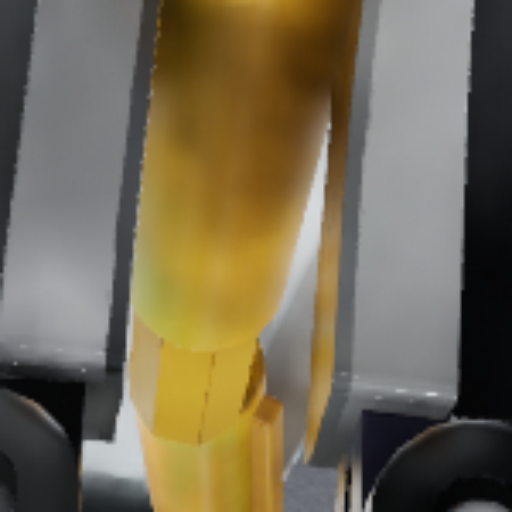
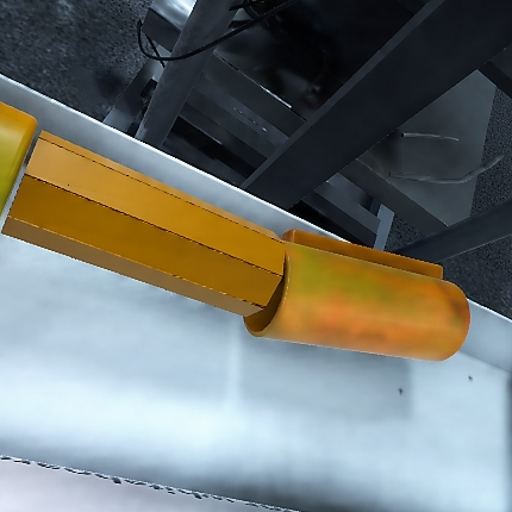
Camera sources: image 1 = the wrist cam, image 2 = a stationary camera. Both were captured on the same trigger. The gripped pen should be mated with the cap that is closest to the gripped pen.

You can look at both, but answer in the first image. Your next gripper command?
Swing the gripped pen's tail end 4° left and 8° away from the camera, pivoting on its leading end. Shift the gripped pen 1.1 mm right and 4.1 mm away from the camera. Then guide it straight in.
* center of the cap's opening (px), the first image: (195, 365)
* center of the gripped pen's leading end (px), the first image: (188, 388)
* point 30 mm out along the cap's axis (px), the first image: (187, 238)
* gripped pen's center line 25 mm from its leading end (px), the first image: (199, 315)
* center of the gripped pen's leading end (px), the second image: (259, 274)
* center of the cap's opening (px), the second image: (262, 287)
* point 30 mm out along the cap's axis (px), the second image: (71, 248)
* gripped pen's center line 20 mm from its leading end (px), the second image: (138, 226)
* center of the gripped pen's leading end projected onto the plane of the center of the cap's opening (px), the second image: (274, 277)
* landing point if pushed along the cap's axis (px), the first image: (189, 398)
